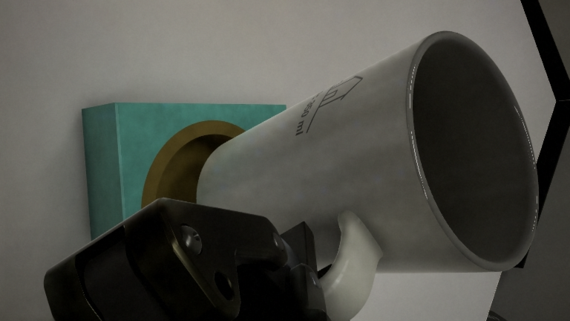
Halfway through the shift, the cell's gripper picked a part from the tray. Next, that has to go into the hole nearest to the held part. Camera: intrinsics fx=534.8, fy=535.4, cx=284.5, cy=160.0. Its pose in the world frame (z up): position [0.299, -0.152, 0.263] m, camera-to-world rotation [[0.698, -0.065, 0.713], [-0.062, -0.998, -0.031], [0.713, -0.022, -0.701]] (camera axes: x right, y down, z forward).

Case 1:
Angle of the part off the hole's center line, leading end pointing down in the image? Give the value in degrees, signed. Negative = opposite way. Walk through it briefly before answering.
Leading end at (253, 204)
50 mm back along its center line: (322, 186)
If it were straight, that would be at (328, 208)
The difference has a component of 21.1 px up in the image
At about 2.24 px/mm, that's 21.1 / 2.24 = 9.4 mm
Its rear end leans asin(9.4 / 50) = 11° that way, so its leading end points down in the image
So: 11

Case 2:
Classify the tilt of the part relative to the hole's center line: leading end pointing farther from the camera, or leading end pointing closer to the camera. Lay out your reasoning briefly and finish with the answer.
Leading end at (253, 204)
50 mm back along its center line: (322, 186)
If it were straight, that would be at (328, 208)
The difference has a component of 5.0 px closer to the camera
At about 1.44 px/mm, that's 5.0 / 1.44 = 3.5 mm
Its rear end leans asin(3.5 / 50) = 4° that way, so its leading end points farther from the camera
So: Farther

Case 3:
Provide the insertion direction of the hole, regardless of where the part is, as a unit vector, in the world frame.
[0.00, 0.00, -1.00]

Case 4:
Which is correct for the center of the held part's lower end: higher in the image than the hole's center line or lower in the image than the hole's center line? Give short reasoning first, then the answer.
Leading end at (253, 204), hole at (217, 206)
Gap along the axis ≈ 22.9 mm
Pushed straight in, it lands at (225, 203)
Its miss has a component of 3.5 px up in the image
Scale that way ≈ 1.86 px/mm
Offset = 3.5 / 1.86 = 1.9 mm
So: Higher

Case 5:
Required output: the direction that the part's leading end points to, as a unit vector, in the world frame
[0.04, -0.20, -0.98]

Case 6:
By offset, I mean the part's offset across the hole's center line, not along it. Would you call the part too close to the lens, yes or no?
No

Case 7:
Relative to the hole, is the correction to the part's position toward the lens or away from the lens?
Toward the lens

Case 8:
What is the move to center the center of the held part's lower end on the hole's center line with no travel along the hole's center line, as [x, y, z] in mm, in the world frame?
[-5.2, -1.0, 0.0]

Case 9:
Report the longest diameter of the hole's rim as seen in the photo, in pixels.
145

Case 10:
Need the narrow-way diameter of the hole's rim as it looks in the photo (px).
114

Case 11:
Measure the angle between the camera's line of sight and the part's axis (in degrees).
40

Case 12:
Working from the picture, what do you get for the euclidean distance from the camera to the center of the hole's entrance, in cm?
29.1 cm

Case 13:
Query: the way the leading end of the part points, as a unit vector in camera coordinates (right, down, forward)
[-0.66, 0.22, 0.72]
